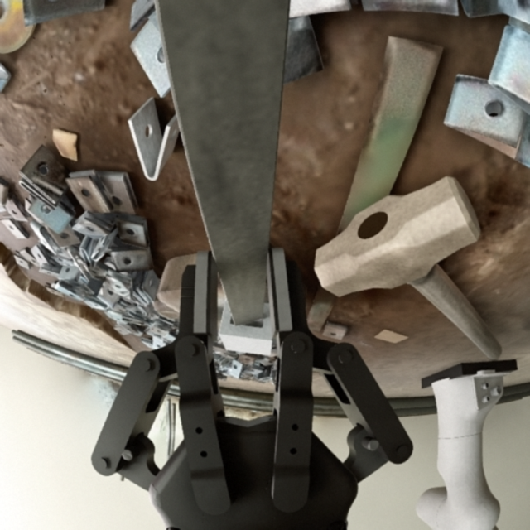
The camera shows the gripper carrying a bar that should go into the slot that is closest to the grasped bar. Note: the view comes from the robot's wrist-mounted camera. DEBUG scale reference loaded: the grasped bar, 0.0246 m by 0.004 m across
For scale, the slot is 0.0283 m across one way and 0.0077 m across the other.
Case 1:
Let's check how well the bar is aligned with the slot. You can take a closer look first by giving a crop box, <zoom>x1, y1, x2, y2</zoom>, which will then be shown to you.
<zoom>200, 260, 300, 360</zoom>
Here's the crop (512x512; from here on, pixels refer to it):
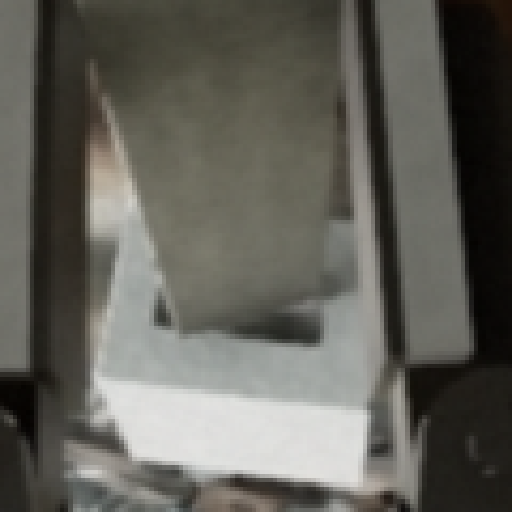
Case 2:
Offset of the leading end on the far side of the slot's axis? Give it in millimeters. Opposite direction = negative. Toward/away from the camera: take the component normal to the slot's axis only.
1
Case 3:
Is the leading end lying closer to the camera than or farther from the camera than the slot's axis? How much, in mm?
farther, 1 mm
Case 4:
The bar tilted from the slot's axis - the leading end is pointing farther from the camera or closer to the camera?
farther
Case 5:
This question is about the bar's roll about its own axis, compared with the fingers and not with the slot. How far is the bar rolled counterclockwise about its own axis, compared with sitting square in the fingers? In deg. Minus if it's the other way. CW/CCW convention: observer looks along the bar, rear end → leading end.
14
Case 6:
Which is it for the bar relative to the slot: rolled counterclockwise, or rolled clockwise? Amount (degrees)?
counterclockwise, 24 degrees
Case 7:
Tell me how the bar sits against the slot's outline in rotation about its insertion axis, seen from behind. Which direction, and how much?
Counterclockwise, 24 degrees
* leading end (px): (247, 308)
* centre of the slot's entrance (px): (239, 315)
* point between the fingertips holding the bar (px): (212, 56)
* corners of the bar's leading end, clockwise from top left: (172, 317), (315, 277), (322, 299), (179, 340)
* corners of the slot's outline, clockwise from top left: (158, 284), (327, 304), (321, 347), (151, 326)
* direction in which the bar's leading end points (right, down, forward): [-0.03, 0.43, 0.90]
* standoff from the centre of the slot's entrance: 1 mm
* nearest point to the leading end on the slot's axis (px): (238, 314)
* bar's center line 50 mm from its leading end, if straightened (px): (230, 177)
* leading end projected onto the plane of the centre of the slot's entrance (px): (247, 310)
